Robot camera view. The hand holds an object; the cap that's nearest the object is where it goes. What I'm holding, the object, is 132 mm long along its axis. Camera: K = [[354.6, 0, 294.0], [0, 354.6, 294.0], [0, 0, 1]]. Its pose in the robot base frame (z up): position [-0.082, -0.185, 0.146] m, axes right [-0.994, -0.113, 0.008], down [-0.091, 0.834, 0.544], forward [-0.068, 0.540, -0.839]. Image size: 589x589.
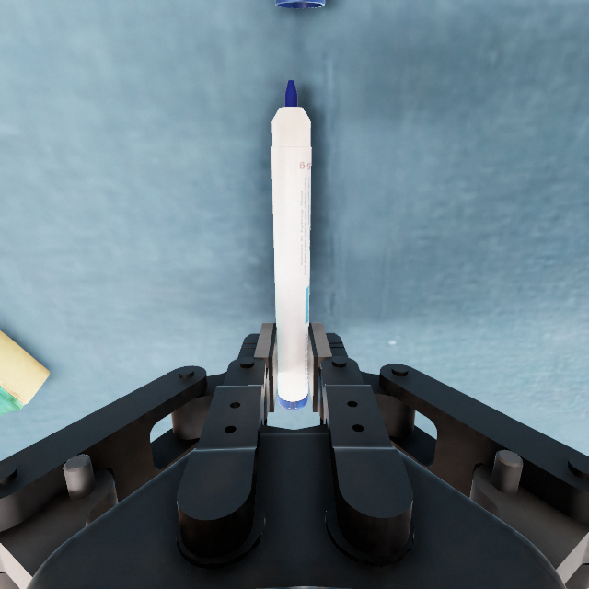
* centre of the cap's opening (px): (299, 5)
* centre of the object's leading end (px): (291, 80)
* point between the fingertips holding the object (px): (292, 349)
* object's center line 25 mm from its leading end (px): (291, 161)
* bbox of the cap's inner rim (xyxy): [277, 2, 322, 8]
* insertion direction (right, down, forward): [0.00, -0.84, -0.55]
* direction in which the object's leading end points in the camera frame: [0.00, -0.92, -0.39]
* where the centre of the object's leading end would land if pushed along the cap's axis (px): (290, 4)
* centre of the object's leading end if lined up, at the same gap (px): (299, 80)
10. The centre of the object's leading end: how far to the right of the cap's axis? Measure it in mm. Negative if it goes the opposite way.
-2.7
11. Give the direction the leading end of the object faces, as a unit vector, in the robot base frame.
[0.11, -0.98, -0.17]
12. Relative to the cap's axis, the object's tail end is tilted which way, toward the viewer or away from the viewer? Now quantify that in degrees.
10° toward
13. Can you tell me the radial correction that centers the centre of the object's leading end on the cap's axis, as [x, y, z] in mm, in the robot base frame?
[-2.7, -0.3, -2.0]
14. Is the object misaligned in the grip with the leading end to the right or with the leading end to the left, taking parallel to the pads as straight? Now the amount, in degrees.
0°
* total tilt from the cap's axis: 10°
